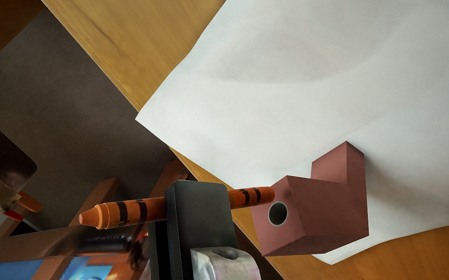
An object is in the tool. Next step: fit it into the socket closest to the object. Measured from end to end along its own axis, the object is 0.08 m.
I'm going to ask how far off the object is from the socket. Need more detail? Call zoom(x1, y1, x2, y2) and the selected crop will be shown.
zoom(220, 120, 340, 240)
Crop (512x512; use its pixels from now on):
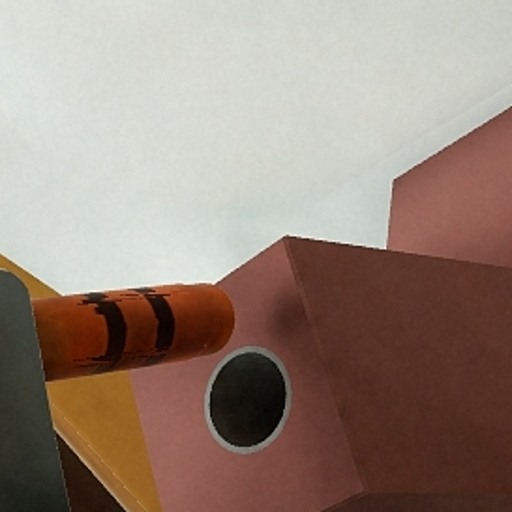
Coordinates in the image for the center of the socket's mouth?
(246, 399)
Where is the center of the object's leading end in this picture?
(207, 318)
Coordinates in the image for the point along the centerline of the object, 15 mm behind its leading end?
(101, 332)
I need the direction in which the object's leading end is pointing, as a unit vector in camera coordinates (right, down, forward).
[0.78, 0.01, 0.62]
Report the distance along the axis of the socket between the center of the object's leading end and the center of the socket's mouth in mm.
11 mm
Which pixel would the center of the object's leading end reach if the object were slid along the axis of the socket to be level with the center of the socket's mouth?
(279, 325)
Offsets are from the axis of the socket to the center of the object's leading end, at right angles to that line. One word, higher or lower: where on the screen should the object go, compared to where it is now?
lower
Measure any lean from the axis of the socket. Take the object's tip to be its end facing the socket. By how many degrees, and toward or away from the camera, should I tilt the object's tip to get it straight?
4 degrees, toward the camera.
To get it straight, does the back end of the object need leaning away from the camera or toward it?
Away from the camera
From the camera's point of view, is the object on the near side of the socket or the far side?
The near side.
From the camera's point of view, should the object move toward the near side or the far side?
Toward the far side.
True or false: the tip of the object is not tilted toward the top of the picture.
False
